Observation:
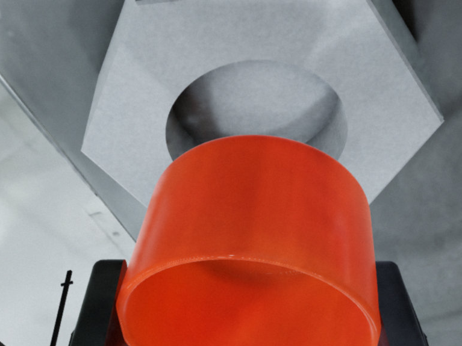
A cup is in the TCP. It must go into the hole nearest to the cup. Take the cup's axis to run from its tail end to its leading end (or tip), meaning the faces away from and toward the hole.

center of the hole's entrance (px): x=255, y=137
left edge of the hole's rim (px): x=166, y=142
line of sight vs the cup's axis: 47 deg
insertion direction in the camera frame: [0.05, -0.74, 0.67]
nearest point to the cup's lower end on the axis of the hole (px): x=259, y=248
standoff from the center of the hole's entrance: 43.6 mm
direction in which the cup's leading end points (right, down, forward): [0.16, -0.75, 0.64]
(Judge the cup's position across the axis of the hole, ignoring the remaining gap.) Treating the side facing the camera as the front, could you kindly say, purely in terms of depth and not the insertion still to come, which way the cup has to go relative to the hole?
Toward the back
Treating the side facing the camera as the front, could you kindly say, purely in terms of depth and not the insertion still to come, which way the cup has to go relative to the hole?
Toward the back
